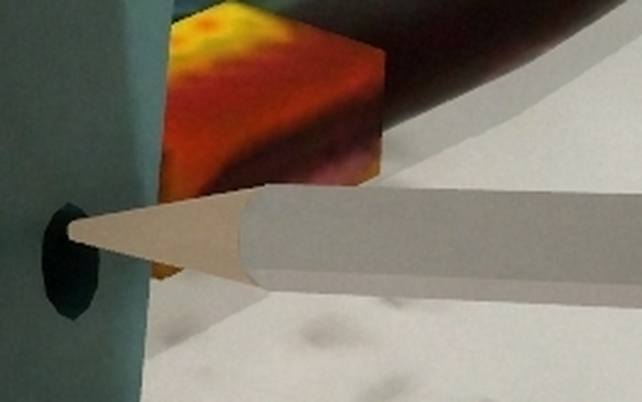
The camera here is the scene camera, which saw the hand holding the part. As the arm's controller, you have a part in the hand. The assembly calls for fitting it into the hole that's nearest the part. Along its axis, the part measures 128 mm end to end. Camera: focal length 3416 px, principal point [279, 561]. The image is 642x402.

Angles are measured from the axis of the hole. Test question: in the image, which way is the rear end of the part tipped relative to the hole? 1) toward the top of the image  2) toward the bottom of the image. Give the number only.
2

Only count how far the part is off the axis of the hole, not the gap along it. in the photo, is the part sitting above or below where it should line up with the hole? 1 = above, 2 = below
1

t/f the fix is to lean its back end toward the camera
false
